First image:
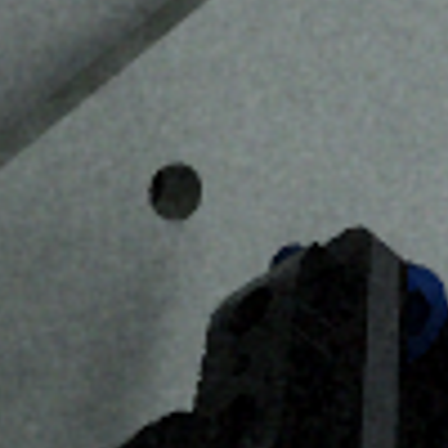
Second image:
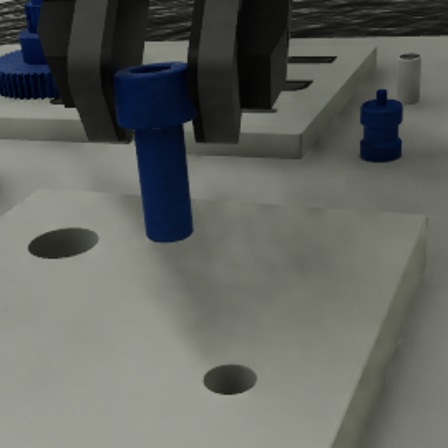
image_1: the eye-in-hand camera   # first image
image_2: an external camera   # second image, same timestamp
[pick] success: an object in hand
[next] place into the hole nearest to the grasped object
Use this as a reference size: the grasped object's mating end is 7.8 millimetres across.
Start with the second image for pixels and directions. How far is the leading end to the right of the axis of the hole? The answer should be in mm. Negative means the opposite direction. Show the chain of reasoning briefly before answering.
Leading end at (170,235), hole at (230,378)
Gap along the axis ≈ 24.8 mm
Pushed straight in, it lands at (183,362)
Its miss has a component of 45.0 px to the left
Scale that way ≈ 5.79 px/mm
Offset = 45.0 / 5.79 = 7.8 mm
Final answer: -7.8

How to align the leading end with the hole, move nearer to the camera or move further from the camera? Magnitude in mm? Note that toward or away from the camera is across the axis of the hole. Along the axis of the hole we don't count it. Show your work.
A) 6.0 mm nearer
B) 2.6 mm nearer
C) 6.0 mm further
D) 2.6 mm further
The second image: leading end at (170,235), hole at (230,378)
The first image: leading end at (290,269), hole at (176,192)
Let g be the gap along the axis, d the offset away from the second image's camera, and s the offset to the right in the second image
s ≈ -7.8 mm
In the second image it looks 23.8 mm out along the axis: 0.83 g + 0.56 d + 0.02 s = 23.8
In the first image it looks 8.1 mm across the axis (down is positive): 0.95 d - 0.31 s = 8.1
Solving: g = 24.8 mm, d = 6.0 mm
Final answer: A

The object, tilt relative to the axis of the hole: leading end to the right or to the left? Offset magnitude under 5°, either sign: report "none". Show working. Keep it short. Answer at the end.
Leading end at (170,235)
20 mm back along its center line: (156,113)
If it were straight, that would be at (157,116)
The difference has a component of 0.9 px to the left
At about 6.53 px/mm, that's 0.9 / 6.53 = 0.1 mm
Its rear end leans asin(0.1 / 20) = 0° that way
Final answer: none

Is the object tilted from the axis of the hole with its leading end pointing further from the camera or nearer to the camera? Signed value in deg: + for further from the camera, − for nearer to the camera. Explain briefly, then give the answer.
Leading end at (170,235)
20 mm back along its center line: (156,113)
If it were straight, that would be at (157,116)
The difference has a component of 3.5 px further from the camera
At about 1.89 px/mm, that's 3.5 / 1.89 = 1.9 mm
Its rear end leans asin(1.9 / 20) = 5° that way, so its leading end points nearer to the camera
Final answer: -5
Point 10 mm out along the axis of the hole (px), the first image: (210,198)
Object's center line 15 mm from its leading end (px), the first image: (353,294)
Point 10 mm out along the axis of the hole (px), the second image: (226,327)
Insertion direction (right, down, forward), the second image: [0.12, 0.88, 0.47]
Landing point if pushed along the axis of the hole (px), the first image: (198,248)
